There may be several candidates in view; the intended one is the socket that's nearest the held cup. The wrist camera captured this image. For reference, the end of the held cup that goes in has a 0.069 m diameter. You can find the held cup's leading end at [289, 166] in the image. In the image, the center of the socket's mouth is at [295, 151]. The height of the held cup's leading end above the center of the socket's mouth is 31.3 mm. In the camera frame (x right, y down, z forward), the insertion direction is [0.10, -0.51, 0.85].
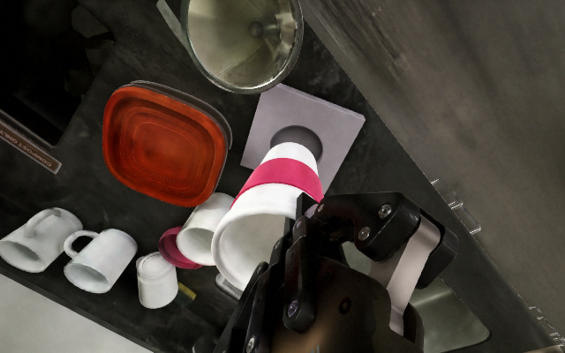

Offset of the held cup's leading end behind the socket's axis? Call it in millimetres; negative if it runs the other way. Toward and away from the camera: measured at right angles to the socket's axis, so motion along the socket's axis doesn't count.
7.7
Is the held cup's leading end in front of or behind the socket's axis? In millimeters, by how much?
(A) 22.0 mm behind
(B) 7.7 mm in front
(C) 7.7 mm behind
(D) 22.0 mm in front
C
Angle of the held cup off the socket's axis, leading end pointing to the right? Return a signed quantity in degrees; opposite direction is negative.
1
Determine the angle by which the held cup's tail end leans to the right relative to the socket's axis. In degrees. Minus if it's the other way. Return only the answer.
-1
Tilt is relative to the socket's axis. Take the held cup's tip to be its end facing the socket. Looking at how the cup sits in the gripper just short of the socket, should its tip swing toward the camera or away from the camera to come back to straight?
Its tip should swing 4° toward the camera.
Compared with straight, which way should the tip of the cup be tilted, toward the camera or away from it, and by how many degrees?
Toward the camera, 4°
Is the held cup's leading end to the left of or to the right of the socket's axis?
left
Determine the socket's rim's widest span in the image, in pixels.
54
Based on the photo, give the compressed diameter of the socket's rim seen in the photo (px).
49
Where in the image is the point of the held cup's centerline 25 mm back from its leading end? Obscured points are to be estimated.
[288, 175]
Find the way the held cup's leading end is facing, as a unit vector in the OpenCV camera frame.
[0.11, -0.45, 0.88]
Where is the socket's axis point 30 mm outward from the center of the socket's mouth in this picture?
[294, 161]
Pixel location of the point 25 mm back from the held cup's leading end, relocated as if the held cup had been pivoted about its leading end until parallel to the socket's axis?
[288, 176]
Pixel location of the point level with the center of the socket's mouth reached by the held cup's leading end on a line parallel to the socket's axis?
[291, 156]
